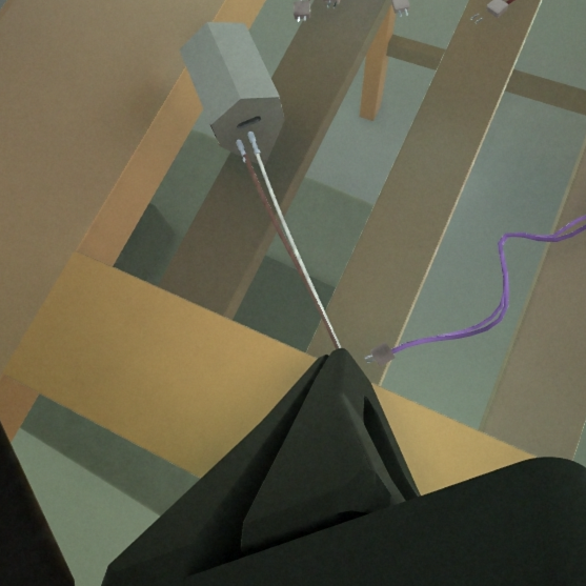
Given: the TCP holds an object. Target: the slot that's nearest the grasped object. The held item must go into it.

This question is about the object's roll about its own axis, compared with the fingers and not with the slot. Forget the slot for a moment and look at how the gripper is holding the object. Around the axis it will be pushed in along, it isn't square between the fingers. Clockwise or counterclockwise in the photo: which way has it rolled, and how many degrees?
counterclockwise, 10.4 degrees
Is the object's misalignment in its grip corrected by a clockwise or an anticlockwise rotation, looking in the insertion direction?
Clockwise
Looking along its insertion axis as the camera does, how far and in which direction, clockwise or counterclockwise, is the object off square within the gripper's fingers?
It's 10.4° counterclockwise off square in the fingers.
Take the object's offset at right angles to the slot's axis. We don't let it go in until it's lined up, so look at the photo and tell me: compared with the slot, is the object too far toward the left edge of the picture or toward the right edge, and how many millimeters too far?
Toward the left edge, 3.0 mm
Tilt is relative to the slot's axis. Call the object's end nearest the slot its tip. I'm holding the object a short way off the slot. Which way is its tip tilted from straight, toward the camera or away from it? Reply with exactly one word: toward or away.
toward
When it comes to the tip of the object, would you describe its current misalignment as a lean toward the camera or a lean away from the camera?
Toward
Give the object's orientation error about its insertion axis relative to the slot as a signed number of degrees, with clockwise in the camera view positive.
-30.9°
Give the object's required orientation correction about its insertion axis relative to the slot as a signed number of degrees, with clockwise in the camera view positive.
30.9°
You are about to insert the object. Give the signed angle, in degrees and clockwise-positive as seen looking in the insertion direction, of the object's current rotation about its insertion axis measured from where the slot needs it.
-30.9°
